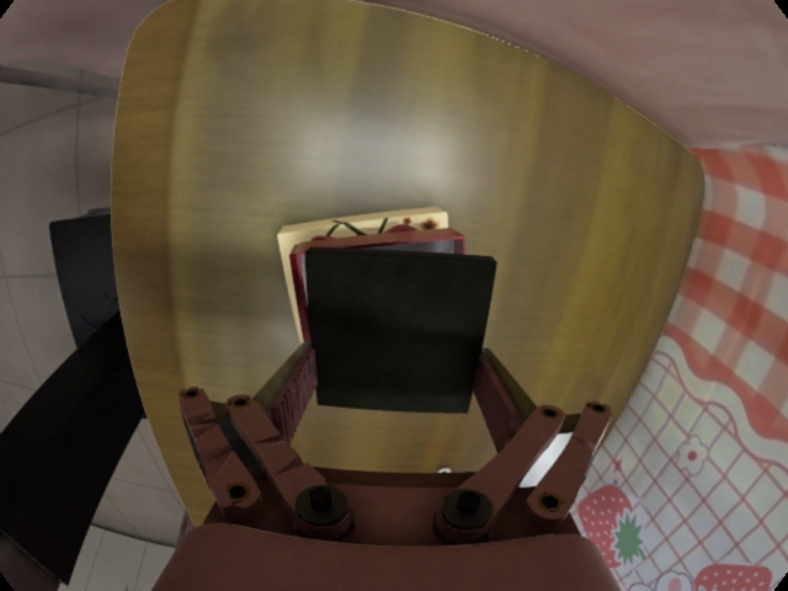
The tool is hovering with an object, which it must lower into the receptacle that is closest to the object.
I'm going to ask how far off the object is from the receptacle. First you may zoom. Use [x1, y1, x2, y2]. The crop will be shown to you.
[240, 160, 540, 460]
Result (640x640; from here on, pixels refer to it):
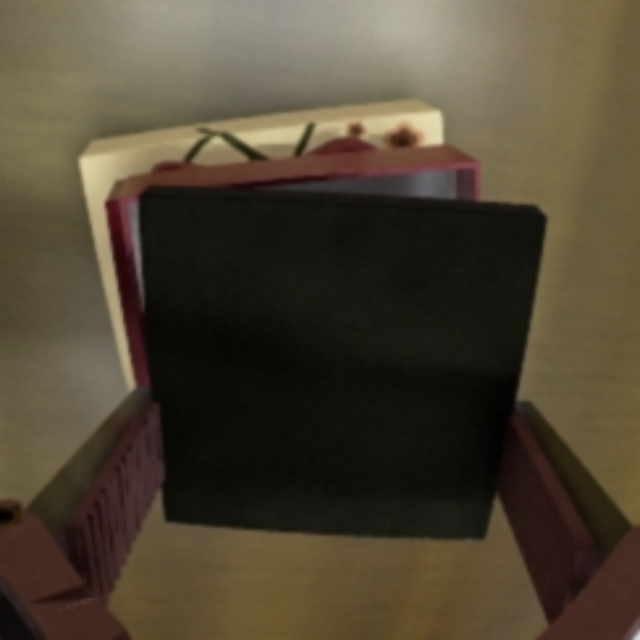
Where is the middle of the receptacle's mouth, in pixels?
(316, 349)
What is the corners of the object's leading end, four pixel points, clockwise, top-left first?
(147, 183), (538, 204), (481, 519), (171, 502)
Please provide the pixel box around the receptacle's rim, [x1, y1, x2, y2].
[124, 166, 476, 503]
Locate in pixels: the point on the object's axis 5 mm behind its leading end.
(333, 386)
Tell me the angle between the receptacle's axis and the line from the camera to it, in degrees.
29
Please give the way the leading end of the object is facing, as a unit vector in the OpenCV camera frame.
[0.04, -0.39, 0.92]
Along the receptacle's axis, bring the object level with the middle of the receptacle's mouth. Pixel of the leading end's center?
(319, 336)
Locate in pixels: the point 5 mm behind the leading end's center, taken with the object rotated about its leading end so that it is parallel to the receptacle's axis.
(338, 385)
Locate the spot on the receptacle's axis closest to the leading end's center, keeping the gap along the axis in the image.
(330, 388)
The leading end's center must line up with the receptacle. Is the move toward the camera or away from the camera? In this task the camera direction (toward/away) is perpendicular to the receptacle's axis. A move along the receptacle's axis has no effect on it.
Away
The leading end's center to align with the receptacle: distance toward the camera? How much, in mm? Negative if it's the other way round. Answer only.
-3.1
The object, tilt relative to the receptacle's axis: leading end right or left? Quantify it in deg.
12° right
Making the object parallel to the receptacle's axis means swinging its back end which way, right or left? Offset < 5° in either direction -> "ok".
Right
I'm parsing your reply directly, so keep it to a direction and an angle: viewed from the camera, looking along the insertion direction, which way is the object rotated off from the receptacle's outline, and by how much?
clockwise 6°
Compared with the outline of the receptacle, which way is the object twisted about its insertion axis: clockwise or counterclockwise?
It's twisted clockwise.
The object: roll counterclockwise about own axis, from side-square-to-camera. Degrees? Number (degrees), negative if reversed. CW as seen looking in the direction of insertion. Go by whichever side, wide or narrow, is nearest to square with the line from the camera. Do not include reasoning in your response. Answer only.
0
